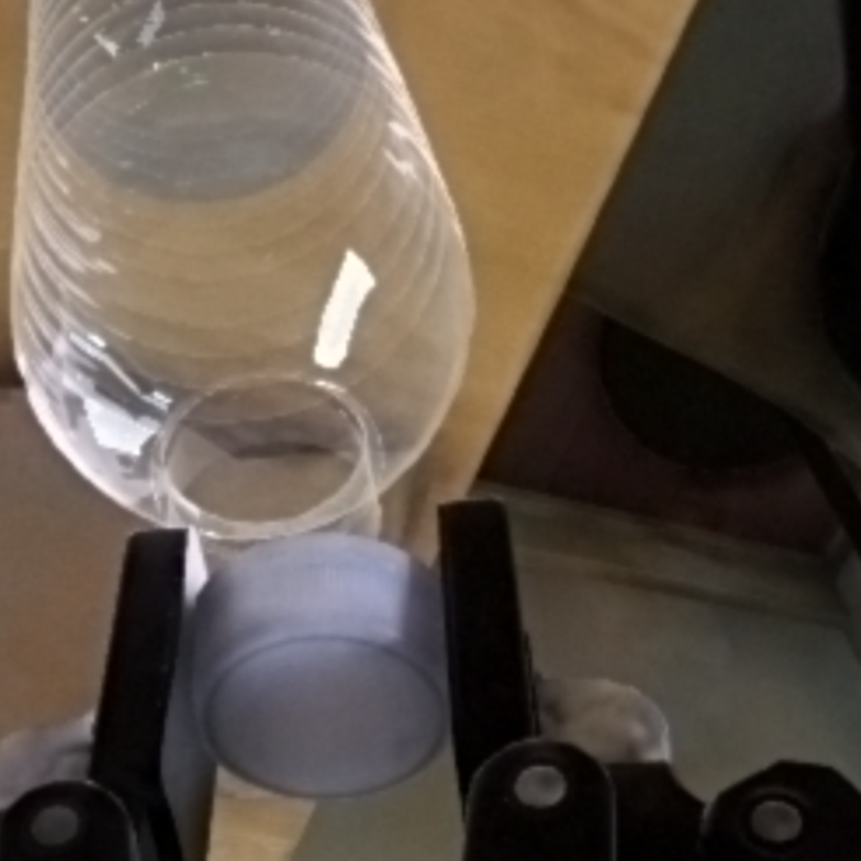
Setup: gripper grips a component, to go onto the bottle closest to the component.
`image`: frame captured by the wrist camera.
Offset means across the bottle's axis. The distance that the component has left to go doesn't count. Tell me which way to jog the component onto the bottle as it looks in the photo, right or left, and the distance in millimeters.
Left, 3.3 millimeters
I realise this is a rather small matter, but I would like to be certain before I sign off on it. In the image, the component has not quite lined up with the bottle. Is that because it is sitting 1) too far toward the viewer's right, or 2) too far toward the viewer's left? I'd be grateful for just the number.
1
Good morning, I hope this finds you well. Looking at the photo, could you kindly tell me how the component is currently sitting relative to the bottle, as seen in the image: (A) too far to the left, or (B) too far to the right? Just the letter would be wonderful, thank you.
B
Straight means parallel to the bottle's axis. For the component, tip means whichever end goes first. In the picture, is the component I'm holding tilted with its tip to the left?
No
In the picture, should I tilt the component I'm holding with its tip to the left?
Yes
